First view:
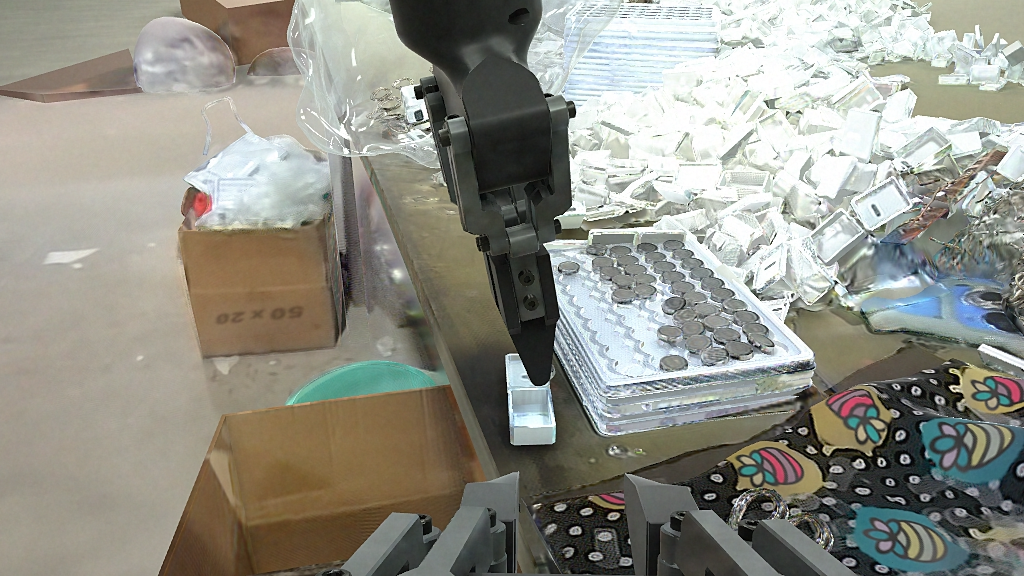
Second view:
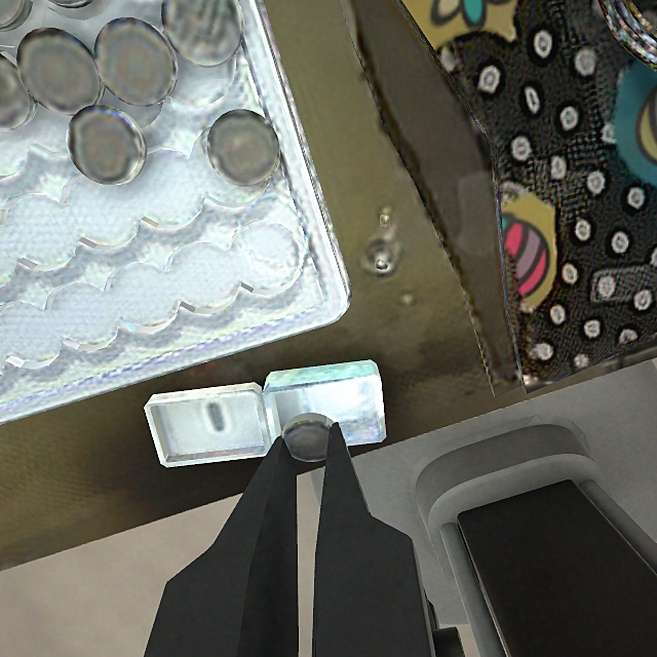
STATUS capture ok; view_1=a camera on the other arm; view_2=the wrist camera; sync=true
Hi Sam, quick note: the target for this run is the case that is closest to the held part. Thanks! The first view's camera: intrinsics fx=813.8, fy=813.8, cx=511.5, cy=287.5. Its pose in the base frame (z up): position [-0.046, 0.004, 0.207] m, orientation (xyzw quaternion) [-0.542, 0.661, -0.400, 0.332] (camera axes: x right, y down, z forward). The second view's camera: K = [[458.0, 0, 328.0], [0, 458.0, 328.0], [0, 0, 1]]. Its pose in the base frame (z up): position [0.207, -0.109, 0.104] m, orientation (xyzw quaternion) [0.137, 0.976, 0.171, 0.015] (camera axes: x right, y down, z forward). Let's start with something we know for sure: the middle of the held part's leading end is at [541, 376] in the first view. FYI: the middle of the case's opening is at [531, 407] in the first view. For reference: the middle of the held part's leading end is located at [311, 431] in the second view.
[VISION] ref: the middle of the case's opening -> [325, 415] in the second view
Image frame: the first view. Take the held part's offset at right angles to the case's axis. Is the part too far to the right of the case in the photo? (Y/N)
Y
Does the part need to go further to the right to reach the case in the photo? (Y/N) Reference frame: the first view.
N
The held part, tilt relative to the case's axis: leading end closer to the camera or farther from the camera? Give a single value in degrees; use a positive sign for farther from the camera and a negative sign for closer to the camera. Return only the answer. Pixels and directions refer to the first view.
-1
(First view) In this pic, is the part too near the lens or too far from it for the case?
Too far
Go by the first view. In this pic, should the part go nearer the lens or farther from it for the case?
Nearer
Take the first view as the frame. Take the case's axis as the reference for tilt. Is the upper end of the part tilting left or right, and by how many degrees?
Left, 11 degrees
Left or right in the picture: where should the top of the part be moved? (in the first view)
Right
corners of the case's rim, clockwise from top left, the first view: [511, 390], [547, 389], [552, 424], [513, 426]
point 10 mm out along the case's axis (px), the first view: [531, 386]
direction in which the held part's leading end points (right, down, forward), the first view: [0.20, 0.88, 0.43]
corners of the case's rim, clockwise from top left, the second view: [267, 392], [375, 379], [381, 437], [278, 449]
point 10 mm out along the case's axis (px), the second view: [326, 439]
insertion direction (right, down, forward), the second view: [-0.02, -0.34, 0.94]
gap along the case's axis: 13 mm
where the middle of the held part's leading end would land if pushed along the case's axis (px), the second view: [312, 400]
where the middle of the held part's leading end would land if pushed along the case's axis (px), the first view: [541, 402]
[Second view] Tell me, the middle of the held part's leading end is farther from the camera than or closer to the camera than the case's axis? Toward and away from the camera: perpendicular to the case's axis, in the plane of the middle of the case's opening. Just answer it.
closer
